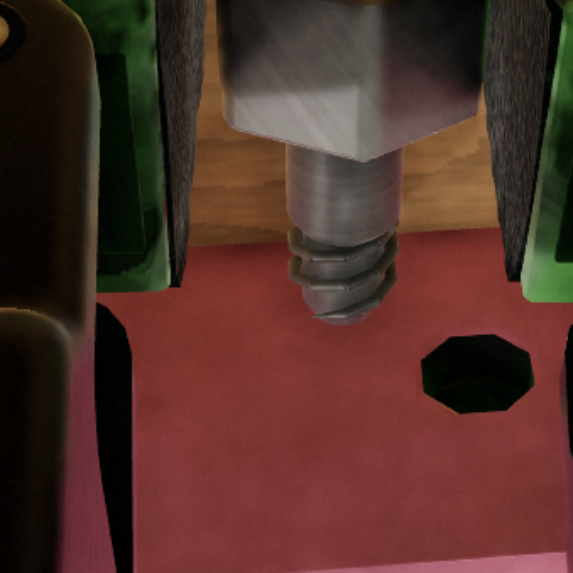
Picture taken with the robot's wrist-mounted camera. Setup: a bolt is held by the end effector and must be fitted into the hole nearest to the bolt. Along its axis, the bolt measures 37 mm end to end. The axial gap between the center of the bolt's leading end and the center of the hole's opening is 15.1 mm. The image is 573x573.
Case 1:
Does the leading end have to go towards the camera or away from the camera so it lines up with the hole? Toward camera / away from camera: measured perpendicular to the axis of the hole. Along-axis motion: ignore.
Away

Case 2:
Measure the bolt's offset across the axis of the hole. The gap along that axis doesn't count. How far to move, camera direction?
7.3 mm away from the camera.

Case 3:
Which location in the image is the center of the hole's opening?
(477, 367)

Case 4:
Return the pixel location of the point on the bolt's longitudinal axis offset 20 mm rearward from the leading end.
(345, 122)

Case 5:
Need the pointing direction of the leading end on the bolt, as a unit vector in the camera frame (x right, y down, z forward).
[-0.06, 0.82, 0.57]

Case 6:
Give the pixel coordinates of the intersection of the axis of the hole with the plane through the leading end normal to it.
(476, 251)

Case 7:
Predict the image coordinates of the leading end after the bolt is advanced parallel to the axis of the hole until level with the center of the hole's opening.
(352, 425)
